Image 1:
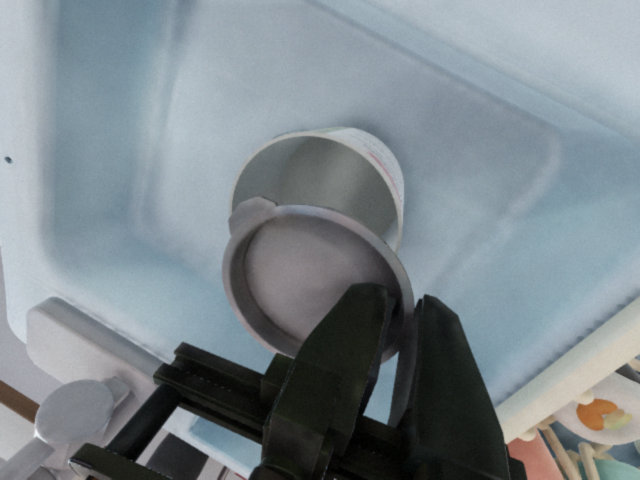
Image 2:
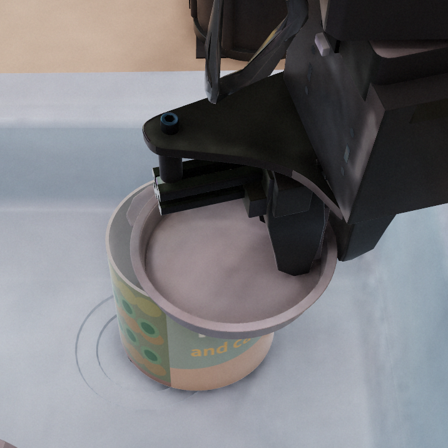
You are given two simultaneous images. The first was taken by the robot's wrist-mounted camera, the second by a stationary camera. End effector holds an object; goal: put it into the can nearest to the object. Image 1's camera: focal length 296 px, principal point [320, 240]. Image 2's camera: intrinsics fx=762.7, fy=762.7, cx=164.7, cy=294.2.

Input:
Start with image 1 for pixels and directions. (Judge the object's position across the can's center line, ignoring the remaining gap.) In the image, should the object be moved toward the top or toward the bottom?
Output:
Top

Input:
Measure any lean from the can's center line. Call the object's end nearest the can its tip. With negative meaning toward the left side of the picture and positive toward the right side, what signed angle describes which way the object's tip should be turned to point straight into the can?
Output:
-2°

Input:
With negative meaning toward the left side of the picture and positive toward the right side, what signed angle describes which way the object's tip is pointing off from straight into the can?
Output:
+2°

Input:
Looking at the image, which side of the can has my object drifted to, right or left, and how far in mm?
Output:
Right, 4.6 mm

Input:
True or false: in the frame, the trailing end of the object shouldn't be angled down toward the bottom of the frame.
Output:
True

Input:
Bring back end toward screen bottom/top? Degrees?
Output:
Toward screen top, 4°
